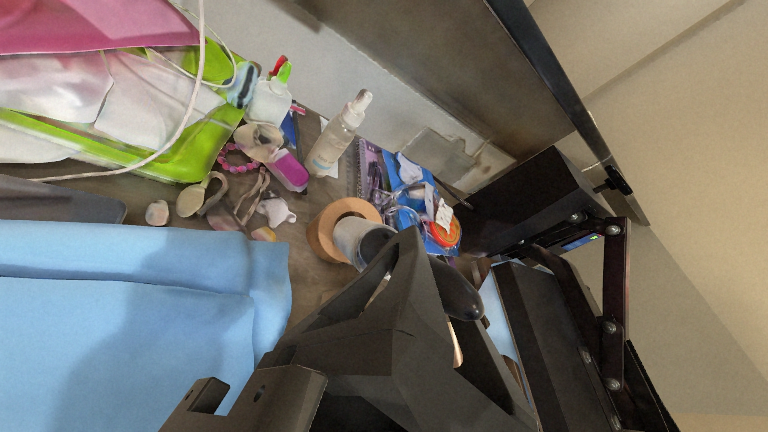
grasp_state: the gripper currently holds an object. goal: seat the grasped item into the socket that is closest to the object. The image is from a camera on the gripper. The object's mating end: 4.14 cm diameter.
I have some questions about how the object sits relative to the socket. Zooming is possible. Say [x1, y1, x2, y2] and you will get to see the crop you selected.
[300, 190, 400, 290]
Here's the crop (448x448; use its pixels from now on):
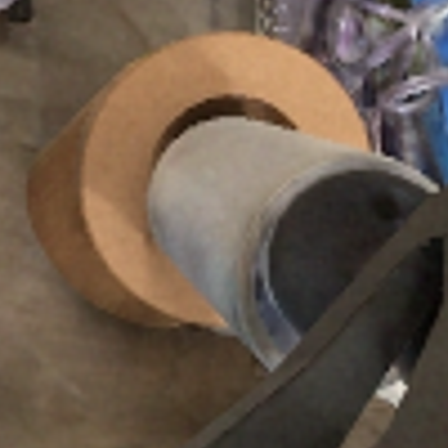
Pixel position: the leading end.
(229, 199)
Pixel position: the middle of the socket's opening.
(232, 179)
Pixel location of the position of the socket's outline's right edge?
(314, 177)
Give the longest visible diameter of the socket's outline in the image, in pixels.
169
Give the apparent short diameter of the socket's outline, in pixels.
163
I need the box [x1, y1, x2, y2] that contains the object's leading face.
[146, 117, 308, 280]
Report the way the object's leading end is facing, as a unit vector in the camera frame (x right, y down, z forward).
[-0.35, -0.09, 0.93]
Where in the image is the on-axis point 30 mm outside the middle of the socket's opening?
(255, 189)
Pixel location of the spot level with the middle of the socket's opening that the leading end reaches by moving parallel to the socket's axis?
(227, 198)
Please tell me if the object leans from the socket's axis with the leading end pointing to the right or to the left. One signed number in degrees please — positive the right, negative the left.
-3
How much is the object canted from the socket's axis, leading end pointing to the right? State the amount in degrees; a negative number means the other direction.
-3
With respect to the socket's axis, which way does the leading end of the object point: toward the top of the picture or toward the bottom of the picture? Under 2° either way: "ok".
up
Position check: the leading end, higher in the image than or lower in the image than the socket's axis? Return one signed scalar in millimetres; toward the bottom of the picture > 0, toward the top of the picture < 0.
5
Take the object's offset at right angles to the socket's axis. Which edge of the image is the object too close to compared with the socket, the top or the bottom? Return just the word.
bottom
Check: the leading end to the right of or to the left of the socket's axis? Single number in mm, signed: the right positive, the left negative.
-1
